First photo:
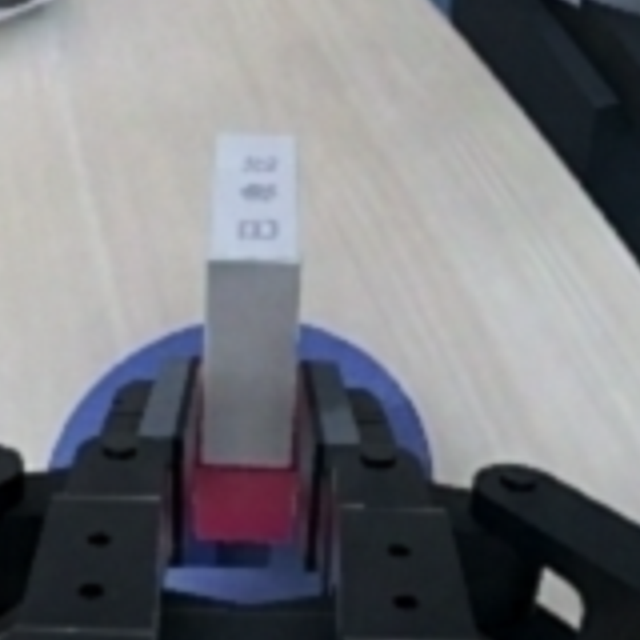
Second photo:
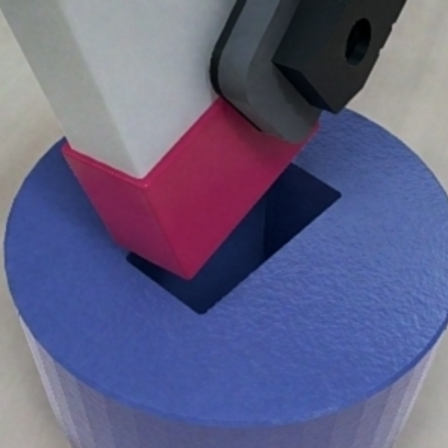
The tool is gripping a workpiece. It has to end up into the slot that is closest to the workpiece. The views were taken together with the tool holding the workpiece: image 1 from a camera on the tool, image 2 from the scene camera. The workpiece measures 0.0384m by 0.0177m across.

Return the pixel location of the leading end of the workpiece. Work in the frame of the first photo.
(245, 461)
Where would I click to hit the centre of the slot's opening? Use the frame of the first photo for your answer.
(230, 478)
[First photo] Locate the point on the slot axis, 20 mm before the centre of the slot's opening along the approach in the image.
(212, 433)
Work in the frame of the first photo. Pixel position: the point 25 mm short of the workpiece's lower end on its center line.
(249, 375)
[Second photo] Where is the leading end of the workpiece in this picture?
(219, 183)
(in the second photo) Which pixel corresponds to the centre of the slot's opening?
(238, 225)
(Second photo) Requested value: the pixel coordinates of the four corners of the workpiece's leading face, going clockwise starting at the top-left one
(245, 98), (322, 125), (189, 282), (113, 242)
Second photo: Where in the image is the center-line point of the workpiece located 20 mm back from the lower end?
(185, 92)
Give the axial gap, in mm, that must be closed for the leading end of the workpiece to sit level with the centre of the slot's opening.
8 mm
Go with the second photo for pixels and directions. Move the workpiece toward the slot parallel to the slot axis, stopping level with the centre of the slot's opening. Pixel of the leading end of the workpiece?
(219, 214)
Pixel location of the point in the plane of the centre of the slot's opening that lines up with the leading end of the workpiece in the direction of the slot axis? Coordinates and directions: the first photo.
(251, 477)
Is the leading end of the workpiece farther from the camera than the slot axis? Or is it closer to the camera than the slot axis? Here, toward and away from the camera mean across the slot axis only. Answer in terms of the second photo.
farther
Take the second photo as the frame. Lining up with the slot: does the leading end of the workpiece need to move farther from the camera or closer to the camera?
closer
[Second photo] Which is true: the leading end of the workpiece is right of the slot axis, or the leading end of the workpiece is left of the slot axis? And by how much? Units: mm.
3 mm left
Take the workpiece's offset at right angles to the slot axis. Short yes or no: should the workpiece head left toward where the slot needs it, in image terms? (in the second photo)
No
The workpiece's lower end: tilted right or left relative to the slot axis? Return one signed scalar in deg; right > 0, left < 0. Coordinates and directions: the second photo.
15
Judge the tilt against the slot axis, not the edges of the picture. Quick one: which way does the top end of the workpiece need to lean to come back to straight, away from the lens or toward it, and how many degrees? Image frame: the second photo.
Away from the lens, 3°
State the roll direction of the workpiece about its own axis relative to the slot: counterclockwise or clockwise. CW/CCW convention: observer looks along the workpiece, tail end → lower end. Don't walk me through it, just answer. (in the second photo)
counterclockwise
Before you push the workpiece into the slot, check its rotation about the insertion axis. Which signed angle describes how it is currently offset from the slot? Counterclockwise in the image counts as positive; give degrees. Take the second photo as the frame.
+4°
